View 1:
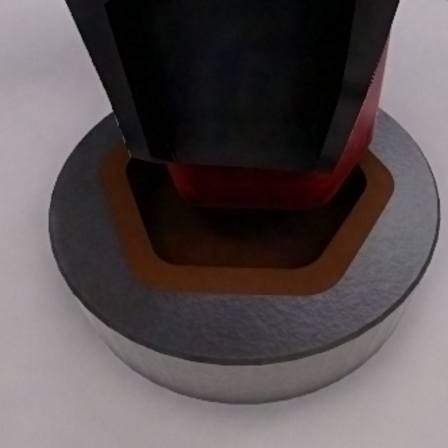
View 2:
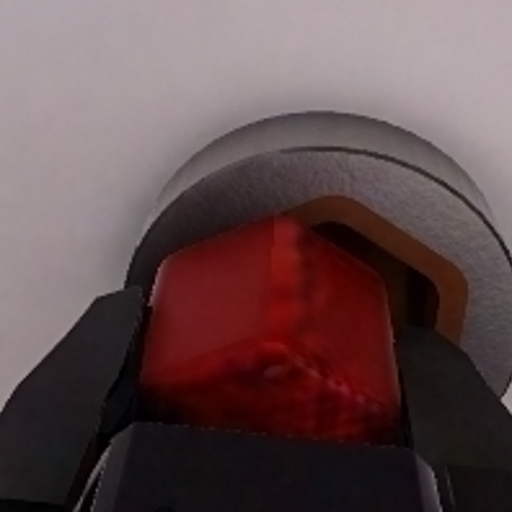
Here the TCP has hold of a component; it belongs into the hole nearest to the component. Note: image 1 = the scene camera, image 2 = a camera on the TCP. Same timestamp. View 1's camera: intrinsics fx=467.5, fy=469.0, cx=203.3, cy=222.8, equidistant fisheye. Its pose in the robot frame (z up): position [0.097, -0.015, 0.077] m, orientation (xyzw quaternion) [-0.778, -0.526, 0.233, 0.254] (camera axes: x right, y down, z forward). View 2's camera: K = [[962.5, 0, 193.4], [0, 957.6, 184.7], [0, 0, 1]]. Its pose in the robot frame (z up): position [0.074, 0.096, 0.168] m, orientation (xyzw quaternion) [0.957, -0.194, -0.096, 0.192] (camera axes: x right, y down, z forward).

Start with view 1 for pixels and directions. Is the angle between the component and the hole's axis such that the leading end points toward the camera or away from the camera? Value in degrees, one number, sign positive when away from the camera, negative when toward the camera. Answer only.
0

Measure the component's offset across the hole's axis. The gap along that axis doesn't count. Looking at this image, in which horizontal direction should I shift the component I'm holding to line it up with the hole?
To the left.

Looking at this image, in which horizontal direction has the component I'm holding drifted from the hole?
To the right.

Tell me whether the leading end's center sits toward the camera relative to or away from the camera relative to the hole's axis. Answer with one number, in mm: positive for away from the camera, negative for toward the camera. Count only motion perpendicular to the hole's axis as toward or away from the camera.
9.1

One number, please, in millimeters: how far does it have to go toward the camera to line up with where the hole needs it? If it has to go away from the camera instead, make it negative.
+9.1 mm
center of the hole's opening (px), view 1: (242, 173)
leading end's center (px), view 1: (258, 135)
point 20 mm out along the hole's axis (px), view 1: (237, 79)
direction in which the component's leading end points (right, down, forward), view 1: [0.09, 0.63, 0.77]
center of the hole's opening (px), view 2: (318, 332)
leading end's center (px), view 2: (267, 319)
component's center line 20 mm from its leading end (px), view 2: (263, 384)
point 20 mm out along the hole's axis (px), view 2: (319, 399)
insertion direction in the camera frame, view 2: [0.11, -0.40, 0.91]
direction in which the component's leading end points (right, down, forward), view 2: [0.10, -0.40, 0.91]
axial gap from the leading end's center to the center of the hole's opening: 1.2 mm
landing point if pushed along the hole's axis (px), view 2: (267, 315)
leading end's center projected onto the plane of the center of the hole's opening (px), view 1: (258, 140)
